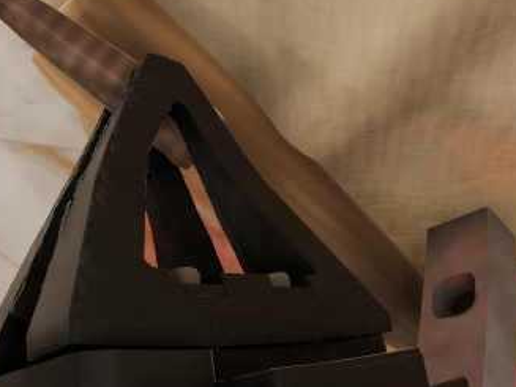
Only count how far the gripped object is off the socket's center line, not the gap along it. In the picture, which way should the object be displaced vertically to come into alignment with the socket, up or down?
Up

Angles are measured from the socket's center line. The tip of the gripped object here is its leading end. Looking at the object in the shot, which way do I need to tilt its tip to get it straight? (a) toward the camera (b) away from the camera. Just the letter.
b

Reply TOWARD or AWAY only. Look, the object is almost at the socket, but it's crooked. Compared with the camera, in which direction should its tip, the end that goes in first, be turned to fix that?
AWAY
